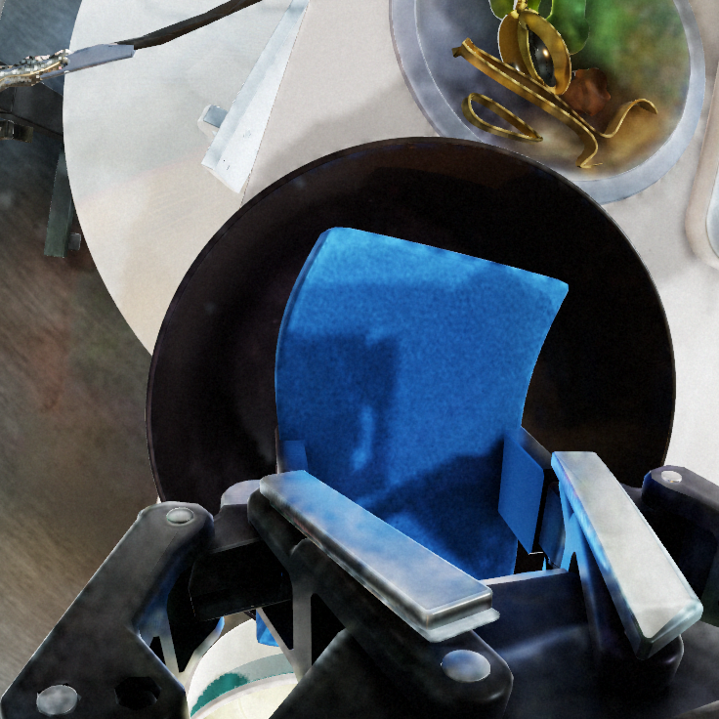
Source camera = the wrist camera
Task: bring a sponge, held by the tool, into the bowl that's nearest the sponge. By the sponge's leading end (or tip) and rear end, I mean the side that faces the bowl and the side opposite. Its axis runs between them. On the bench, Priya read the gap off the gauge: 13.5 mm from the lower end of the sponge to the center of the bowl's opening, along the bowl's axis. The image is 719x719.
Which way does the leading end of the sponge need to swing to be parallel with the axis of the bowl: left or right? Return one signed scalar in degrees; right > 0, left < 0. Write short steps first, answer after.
Leading end at (394, 454)
10 mm back along its center line: (403, 466)
If it were straight, that would be at (401, 467)
The difference has a component of 2.0 px right
At about 3.8 px/mm, that's 2.0 / 3.8 = 0.5 mm
Its rear end leans asin(0.5 / 10) = 3° that way, so its leading end points left
=> 3

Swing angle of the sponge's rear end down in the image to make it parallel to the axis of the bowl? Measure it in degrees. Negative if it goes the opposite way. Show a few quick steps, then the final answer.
Leading end at (394, 454)
10 mm back along its center line: (403, 466)
If it were straight, that would be at (401, 467)
The difference has a component of 0.7 px up in the image
At about 3.63 px/mm, that's 0.7 / 3.63 = 0.2 mm
Its rear end leans asin(0.2 / 10) = 1° that way, so its leading end points down in the image
=> 1

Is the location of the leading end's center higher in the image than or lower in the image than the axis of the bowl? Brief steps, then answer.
Leading end at (394, 454), bowl at (435, 431)
Gap along the axis ≈ 13.5 mm
Pushed straight in, it lands at (387, 439)
Its miss has a component of 6.5 px down in the image
Scale that way ≈ 3.24 px/mm
Offset = 6.5 / 3.24 = 2.0 mm
=> Lower

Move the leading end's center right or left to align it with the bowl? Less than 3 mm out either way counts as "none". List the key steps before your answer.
Leading end at (394, 454), bowl at (435, 431)
Gap along the axis ≈ 13.5 mm
Pushed straight in, it lands at (387, 439)
Its miss has a component of 47.5 px left
Scale that way ≈ 3.31 px/mm
Offset = 47.5 / 3.31 = 14.4 mm
=> Right

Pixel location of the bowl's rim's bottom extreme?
(414, 658)

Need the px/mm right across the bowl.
3.3

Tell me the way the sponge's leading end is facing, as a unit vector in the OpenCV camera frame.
[-0.07, -0.21, 0.98]

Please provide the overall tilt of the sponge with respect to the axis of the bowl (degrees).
3
